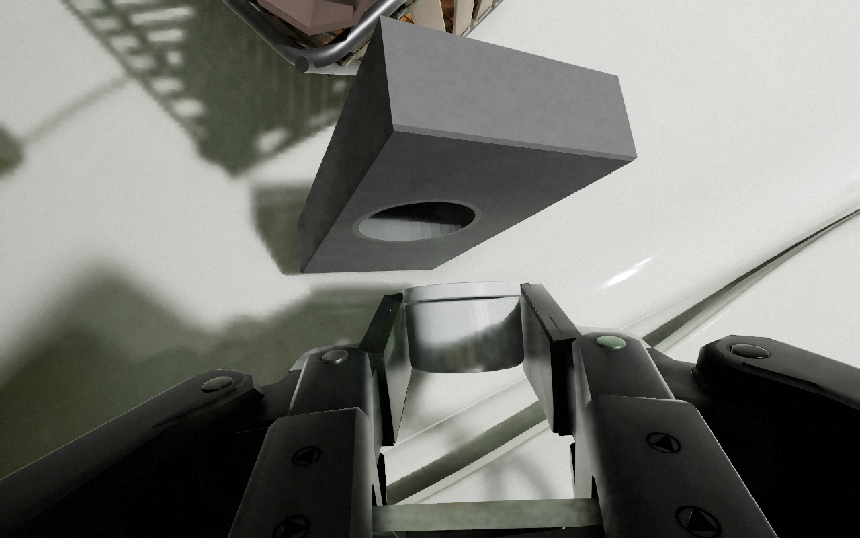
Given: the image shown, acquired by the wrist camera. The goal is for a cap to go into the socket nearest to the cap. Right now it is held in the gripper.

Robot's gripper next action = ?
Swing the cap's back end 4° right and 5° to the near side, pivoting on its leading end. Shift the cap 9.4 mm left. Then slide it straight in.
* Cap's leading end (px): x=460, y=286
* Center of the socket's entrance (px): x=417, y=224
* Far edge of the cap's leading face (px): x=459, y=289
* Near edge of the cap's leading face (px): x=462, y=282
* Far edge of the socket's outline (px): x=421, y=239
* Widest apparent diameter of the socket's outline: 116 px
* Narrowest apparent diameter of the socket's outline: 36 px
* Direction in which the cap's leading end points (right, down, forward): [-0.06, -0.99, 0.11]
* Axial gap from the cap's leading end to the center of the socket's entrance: 18.8 mm
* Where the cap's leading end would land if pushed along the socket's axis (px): x=451, y=219
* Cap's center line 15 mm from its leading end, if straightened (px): x=468, y=343
